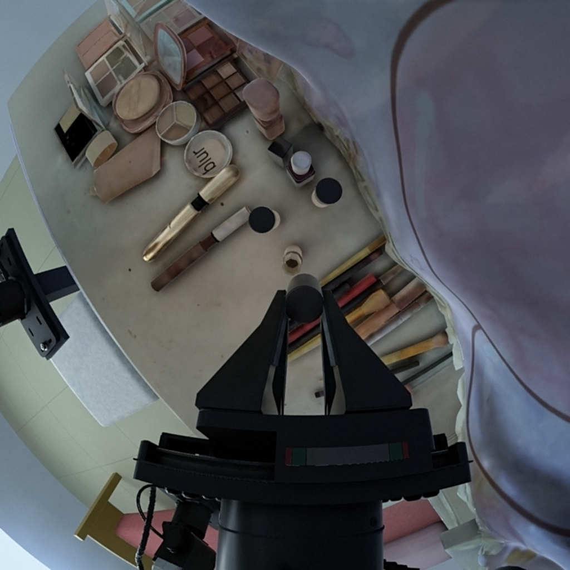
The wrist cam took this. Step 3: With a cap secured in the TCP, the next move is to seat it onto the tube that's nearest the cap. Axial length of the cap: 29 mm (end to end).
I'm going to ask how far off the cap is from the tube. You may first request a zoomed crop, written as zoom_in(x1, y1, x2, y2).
zoom_in(250, 230, 350, 330)
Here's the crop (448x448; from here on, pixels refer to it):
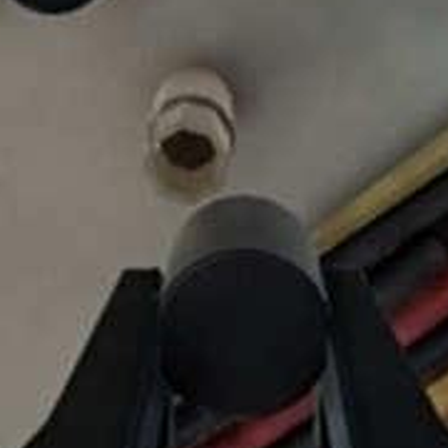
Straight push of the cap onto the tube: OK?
No. Shift the cap 8 mm left and 5 mm up in the image. Then push it straight on.
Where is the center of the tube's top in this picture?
[186, 163]
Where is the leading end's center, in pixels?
[242, 266]
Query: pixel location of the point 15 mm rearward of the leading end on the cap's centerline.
[242, 300]
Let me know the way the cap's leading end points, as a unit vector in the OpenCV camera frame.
[0.07, -0.24, 0.97]
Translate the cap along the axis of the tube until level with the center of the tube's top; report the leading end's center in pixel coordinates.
[236, 192]
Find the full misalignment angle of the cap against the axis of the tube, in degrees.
1.3
